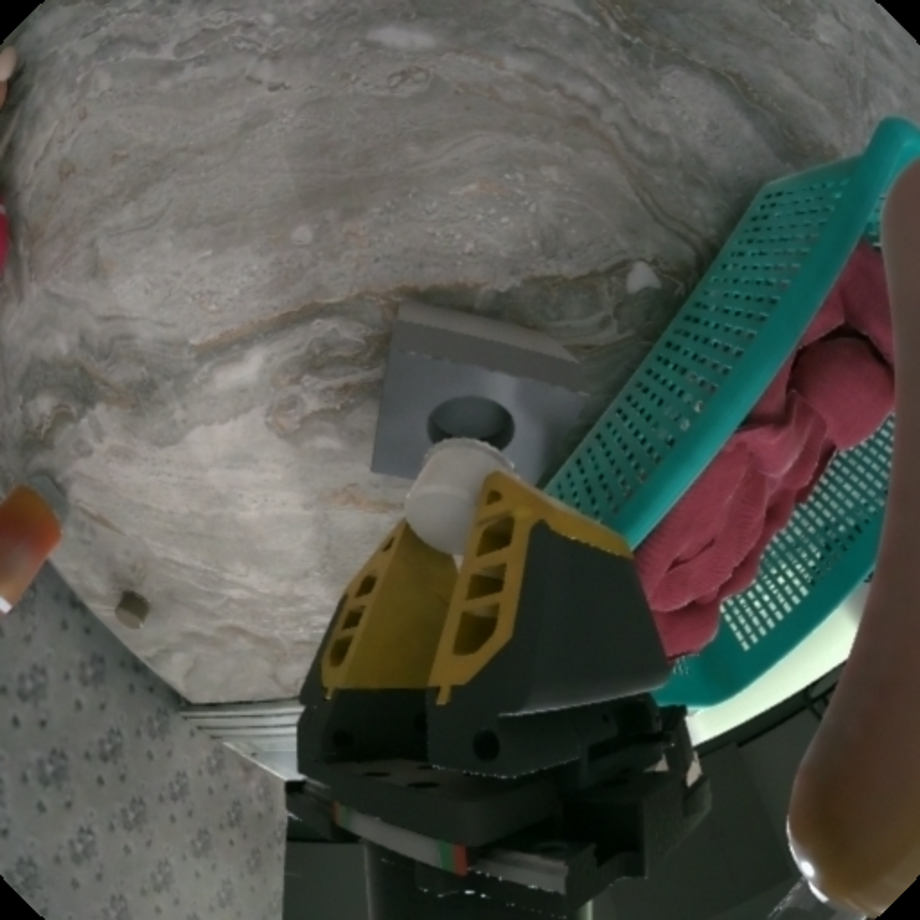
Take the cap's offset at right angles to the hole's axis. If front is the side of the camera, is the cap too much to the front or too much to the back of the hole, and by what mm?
Too much to the front, 16.6 mm.

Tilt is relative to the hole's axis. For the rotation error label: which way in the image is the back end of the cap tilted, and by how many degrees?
Left, 16°

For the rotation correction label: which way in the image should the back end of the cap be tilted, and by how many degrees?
Right, 16°

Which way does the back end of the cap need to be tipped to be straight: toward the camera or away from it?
The back end needs to be tipped away from the camera.

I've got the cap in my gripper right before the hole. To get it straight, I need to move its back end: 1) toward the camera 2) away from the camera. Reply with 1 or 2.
2

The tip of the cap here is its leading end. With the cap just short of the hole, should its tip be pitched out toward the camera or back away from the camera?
Out toward the camera
